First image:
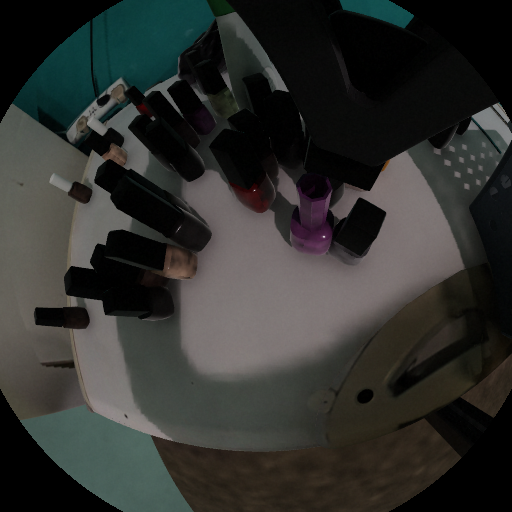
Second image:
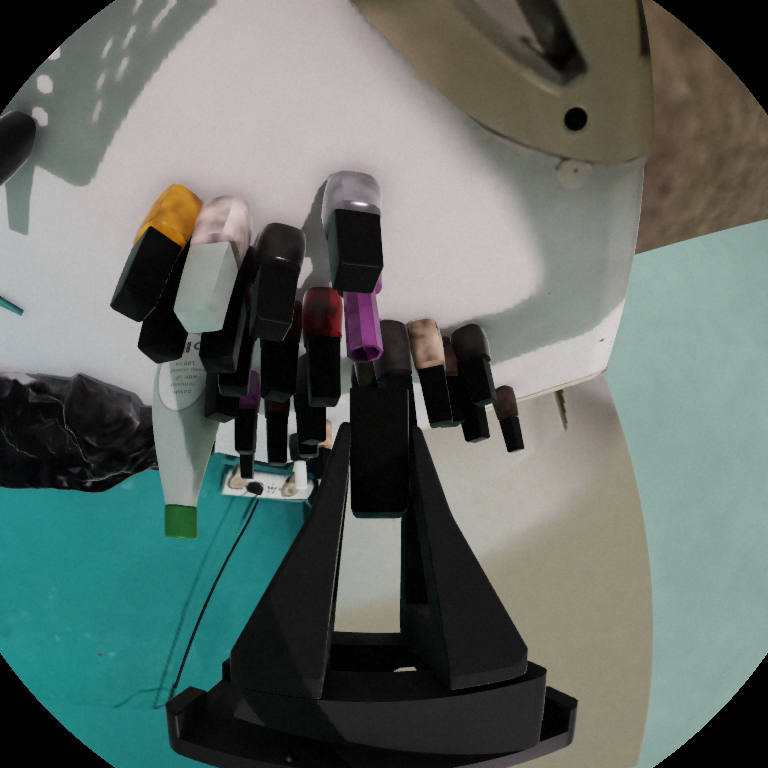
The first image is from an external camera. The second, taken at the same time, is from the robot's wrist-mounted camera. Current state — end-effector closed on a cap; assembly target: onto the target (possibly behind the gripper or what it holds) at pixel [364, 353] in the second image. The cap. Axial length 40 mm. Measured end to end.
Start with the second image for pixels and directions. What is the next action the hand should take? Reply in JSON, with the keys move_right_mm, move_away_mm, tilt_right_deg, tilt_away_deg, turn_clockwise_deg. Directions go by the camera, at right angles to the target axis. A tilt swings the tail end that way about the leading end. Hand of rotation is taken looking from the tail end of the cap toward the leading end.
{"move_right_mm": -3.1, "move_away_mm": 8.8, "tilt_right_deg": 6, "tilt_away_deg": 7, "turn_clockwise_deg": 0}
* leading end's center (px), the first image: (342, 156)
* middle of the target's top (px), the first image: (314, 186)
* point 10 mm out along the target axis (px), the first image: (314, 172)
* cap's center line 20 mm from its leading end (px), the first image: (360, 99)
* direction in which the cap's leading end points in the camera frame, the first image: [0.10, 0.27, 0.96]
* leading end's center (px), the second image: (378, 401)
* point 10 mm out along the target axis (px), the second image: (367, 375)
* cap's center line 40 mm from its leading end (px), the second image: (379, 515)
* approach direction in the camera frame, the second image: [-0.12, -0.90, 0.42]
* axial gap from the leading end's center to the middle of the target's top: 25.1 mm
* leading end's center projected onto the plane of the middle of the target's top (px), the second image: (371, 341)
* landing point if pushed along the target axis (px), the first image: (333, 196)
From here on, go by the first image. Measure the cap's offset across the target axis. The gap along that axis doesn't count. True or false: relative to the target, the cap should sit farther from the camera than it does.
True
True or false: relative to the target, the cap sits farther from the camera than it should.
False
